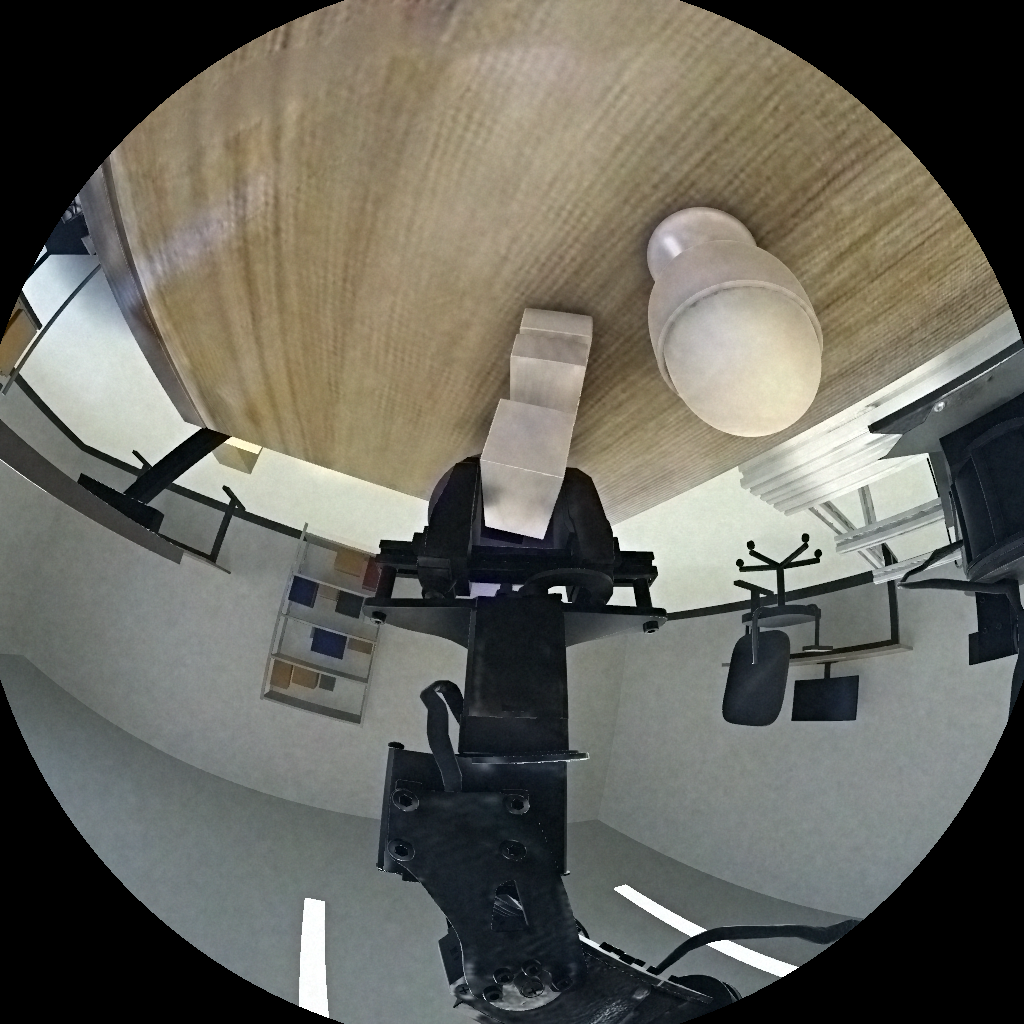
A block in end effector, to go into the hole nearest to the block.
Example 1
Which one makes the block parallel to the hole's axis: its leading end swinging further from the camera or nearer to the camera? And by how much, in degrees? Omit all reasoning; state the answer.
Further, 0.3°

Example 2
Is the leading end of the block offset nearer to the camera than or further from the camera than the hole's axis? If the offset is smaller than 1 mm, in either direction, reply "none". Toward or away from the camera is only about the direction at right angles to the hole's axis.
Further

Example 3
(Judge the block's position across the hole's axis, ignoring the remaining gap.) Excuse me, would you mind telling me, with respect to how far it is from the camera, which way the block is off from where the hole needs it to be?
Too far from the camera

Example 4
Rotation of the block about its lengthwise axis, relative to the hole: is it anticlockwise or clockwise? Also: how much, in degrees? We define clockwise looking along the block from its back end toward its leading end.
Clockwise, 2.5°

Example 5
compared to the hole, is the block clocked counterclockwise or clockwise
clockwise

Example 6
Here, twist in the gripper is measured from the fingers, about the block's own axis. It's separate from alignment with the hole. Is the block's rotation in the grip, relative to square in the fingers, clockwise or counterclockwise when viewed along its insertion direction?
Clockwise
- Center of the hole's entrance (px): (497, 510)
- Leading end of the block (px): (520, 506)
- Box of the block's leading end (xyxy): [485, 476, 554, 539]
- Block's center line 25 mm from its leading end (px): (523, 483)
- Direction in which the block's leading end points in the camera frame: [-0.03, 0.40, 0.92]
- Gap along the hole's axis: 2.9 mm
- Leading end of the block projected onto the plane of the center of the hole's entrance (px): (520, 509)
